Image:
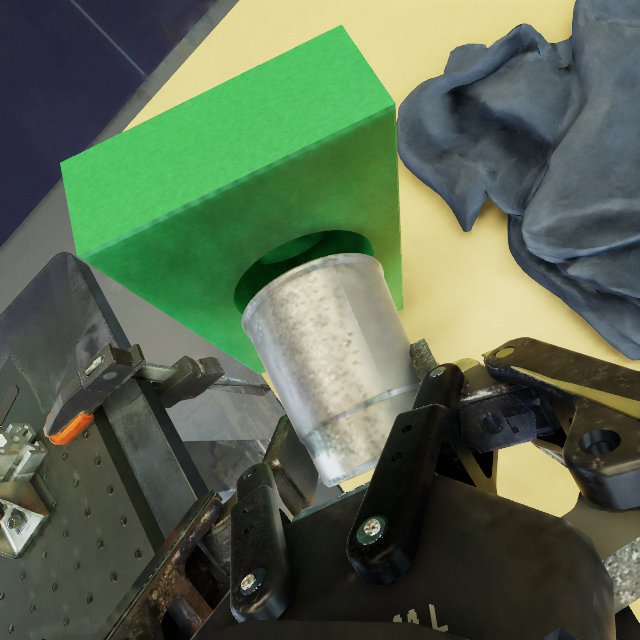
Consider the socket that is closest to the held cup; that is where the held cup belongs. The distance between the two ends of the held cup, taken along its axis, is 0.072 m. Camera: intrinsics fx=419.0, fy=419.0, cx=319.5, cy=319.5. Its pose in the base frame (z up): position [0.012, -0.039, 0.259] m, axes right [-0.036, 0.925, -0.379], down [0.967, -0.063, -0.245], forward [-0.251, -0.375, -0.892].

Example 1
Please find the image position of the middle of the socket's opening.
x=306, y=281

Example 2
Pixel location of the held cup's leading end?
x=313, y=300

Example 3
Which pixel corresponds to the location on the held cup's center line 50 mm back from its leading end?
x=362, y=407

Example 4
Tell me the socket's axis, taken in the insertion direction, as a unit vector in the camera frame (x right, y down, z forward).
[-0.37, -0.84, 0.39]

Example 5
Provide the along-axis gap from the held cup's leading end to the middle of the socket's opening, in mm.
12.3 mm

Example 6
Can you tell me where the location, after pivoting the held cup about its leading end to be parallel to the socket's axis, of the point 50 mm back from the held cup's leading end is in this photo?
x=360, y=407

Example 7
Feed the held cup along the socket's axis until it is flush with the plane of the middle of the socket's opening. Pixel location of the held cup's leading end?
x=303, y=277

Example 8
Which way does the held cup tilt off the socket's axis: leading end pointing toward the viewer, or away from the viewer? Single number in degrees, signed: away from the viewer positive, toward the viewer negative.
-1.2

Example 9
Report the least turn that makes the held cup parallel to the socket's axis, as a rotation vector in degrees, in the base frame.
[1, -1, 0]

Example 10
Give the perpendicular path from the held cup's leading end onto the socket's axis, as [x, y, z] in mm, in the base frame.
[0.3, -0.7, -4.7]

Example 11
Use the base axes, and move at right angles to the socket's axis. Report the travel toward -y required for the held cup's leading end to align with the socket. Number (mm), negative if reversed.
+0.7

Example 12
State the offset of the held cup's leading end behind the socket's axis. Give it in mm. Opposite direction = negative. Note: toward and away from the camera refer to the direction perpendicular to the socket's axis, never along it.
-4.7

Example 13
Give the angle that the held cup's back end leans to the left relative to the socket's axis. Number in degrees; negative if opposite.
-0.7

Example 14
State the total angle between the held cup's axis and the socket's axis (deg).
1.4°
